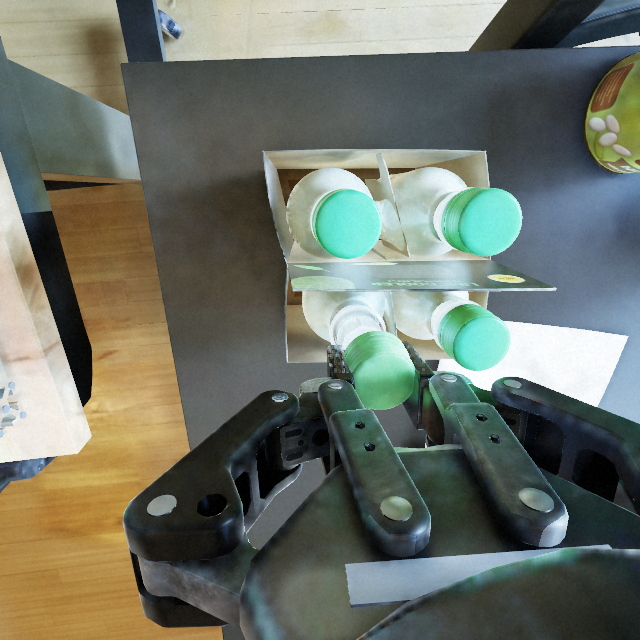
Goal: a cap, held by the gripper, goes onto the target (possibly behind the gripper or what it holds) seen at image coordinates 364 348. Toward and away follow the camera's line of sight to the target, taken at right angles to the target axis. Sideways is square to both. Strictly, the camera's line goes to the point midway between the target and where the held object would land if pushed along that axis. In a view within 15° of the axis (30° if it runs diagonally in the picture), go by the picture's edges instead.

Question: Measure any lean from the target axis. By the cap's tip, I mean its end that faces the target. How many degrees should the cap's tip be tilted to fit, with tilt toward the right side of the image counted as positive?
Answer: -3°
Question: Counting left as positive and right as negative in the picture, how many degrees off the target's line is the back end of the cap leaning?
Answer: 3°
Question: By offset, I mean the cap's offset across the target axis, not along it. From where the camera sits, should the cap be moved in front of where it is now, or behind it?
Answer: in front
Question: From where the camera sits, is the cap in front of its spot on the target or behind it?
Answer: behind
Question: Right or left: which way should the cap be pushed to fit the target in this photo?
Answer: It should be pushed to the left.
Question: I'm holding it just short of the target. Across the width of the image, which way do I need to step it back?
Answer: To the left.
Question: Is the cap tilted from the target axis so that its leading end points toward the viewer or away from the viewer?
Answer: toward
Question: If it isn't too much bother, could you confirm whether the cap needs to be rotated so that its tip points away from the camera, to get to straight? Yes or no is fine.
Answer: Yes
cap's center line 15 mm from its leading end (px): [382, 379]
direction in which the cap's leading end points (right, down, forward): [-0.07, -0.41, 0.91]
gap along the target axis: 6.2 mm
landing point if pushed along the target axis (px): [371, 353]
